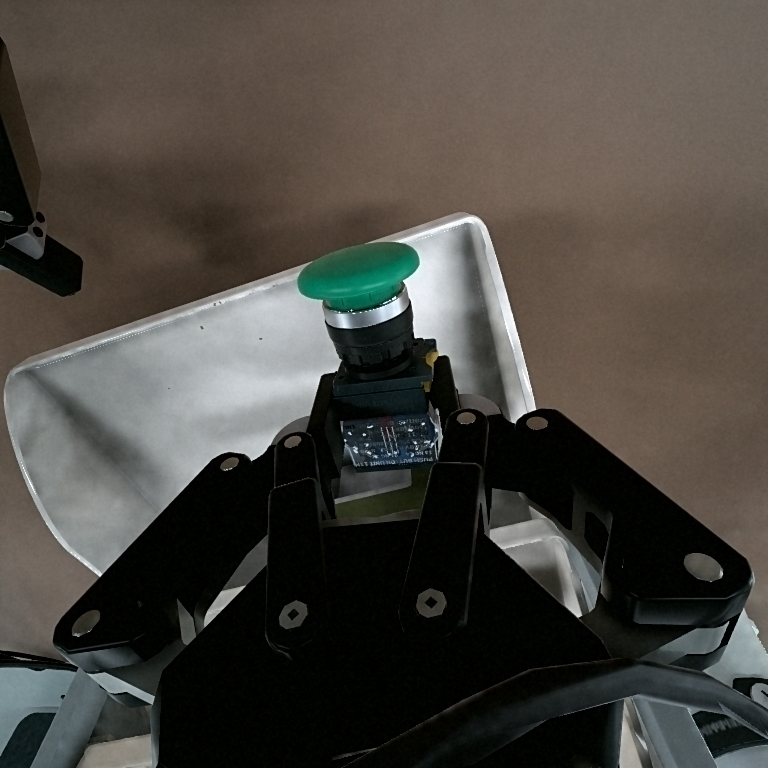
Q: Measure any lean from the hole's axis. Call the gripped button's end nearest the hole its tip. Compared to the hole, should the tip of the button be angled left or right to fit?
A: Right.
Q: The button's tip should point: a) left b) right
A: b
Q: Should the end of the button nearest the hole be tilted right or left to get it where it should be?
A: right
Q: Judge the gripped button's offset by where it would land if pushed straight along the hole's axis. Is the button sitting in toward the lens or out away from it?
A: in
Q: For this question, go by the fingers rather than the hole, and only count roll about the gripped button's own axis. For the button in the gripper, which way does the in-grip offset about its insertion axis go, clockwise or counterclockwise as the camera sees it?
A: clockwise
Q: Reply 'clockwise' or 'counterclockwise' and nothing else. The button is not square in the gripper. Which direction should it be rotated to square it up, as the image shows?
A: counterclockwise
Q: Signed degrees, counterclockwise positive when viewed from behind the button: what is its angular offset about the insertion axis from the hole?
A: -5
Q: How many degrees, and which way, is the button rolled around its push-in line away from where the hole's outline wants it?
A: 5° clockwise.
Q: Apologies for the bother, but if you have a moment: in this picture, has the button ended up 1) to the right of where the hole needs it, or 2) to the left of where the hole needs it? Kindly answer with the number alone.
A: 1
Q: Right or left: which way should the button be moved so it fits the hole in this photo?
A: left
